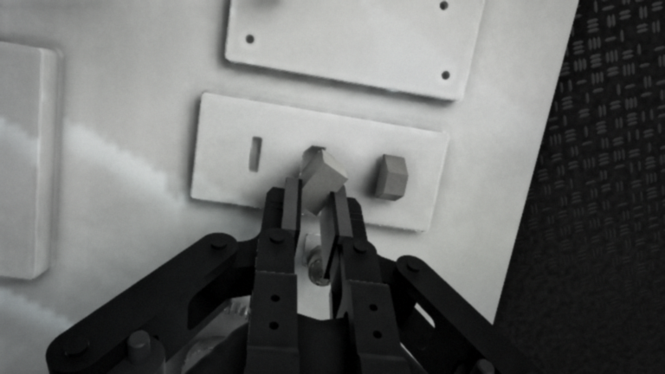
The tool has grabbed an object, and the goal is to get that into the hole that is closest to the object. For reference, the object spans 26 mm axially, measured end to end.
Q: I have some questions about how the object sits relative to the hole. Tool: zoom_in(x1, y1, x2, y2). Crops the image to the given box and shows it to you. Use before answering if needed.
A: zoom_in(270, 120, 370, 220)
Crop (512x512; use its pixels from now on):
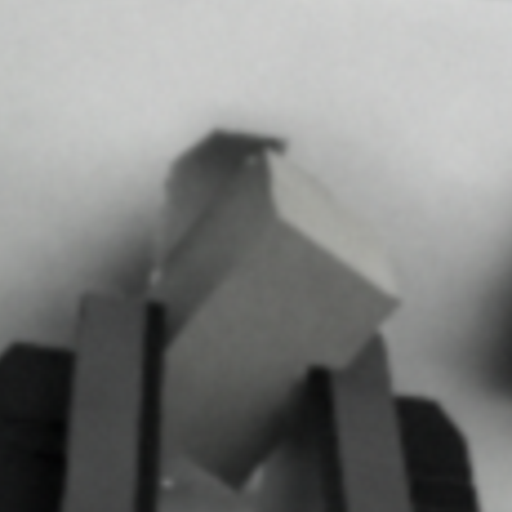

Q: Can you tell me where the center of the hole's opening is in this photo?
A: (215, 232)

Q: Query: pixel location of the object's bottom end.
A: (240, 235)

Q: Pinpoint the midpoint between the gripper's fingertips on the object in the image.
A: (212, 450)

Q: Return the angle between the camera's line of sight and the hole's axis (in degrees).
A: 9 deg

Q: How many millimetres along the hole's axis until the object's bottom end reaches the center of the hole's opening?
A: Hard to tell when looking along the axis: about 0 to 14 mm. A look from the side would help.

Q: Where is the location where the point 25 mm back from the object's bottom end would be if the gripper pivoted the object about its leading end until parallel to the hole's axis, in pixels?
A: (251, 287)

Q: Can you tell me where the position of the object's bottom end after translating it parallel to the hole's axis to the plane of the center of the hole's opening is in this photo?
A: (238, 226)

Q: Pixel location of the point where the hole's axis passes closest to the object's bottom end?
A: (216, 241)

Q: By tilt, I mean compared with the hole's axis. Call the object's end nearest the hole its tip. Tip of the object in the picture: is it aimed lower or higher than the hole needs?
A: higher

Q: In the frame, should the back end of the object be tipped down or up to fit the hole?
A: up

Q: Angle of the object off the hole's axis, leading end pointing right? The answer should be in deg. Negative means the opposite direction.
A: -1
